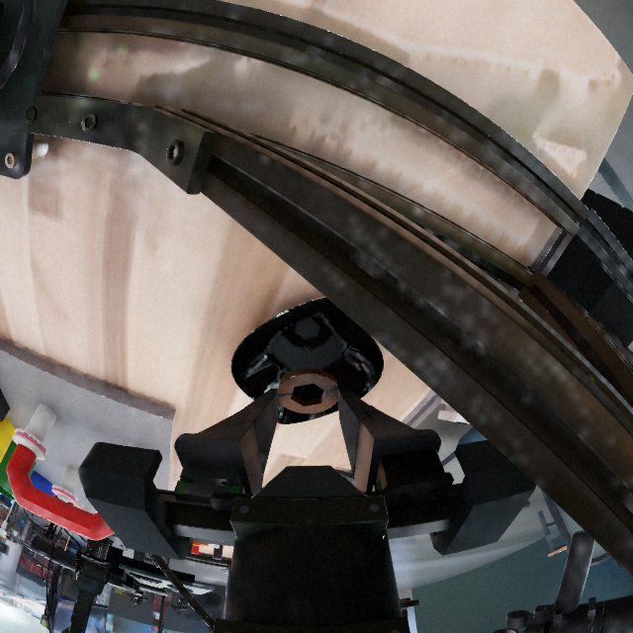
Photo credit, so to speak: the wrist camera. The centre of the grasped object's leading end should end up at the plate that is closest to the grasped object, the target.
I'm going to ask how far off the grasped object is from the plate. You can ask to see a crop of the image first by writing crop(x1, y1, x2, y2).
crop(130, 190, 440, 500)
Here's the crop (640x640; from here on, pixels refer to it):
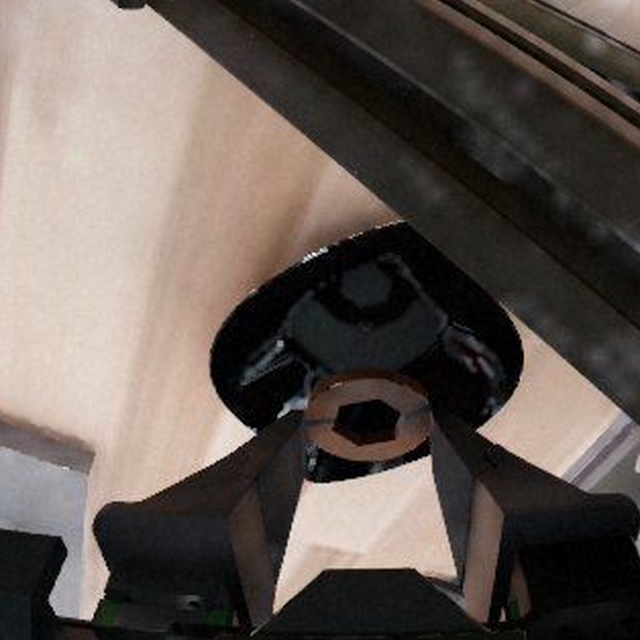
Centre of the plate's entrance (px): (365, 376)
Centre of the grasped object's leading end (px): (368, 411)
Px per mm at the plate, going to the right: 3.5
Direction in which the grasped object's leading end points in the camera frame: [-0.03, -0.59, 0.81]
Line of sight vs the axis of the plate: 46°
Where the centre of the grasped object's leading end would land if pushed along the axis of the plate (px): (368, 394)
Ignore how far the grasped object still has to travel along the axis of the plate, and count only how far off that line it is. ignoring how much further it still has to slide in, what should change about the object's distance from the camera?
make it closer
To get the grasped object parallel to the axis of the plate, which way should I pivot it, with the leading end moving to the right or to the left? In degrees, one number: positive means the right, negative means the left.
0
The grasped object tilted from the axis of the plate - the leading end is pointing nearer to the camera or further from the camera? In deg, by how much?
0°
